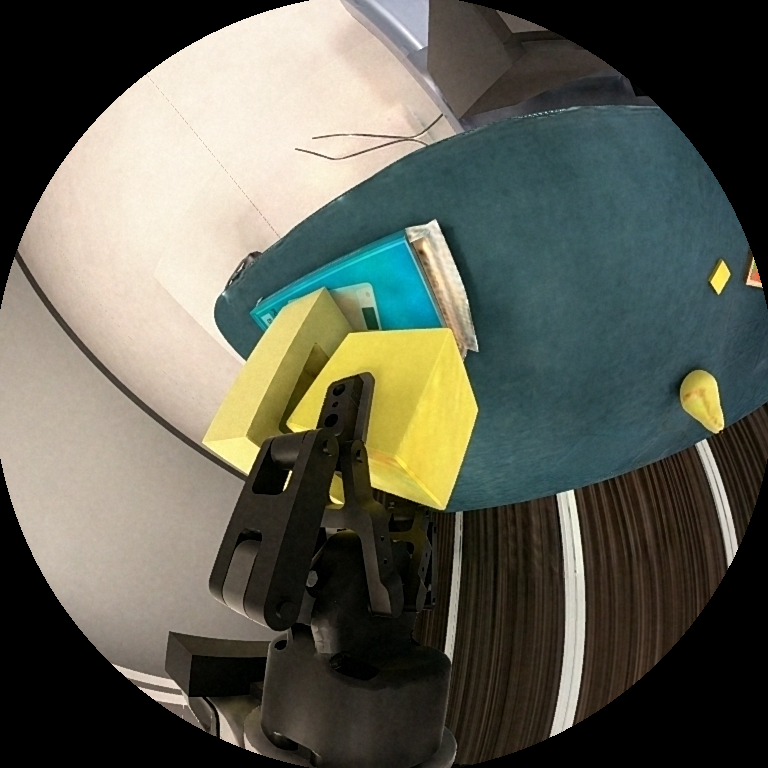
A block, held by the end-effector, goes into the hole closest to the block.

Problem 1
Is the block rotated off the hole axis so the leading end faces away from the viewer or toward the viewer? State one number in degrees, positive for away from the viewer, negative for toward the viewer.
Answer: +13.4
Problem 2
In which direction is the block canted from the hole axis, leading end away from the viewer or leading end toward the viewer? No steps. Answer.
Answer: away
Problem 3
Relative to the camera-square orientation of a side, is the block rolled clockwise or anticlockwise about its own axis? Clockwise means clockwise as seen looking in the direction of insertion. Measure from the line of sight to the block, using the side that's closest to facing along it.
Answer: clockwise
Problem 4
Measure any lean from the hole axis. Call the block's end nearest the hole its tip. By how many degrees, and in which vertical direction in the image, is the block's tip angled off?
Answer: 14.8° up
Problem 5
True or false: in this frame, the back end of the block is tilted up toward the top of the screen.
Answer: False
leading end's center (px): x=349, y=410
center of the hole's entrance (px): x=331, y=413
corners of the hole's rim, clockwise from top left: x=315, y=340, x=365, y=404, x=349, y=484, x=277, y=428
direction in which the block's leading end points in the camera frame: [-0.80, -0.06, 0.59]
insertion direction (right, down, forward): [-0.90, 0.21, 0.39]
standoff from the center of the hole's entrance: 14.7 mm
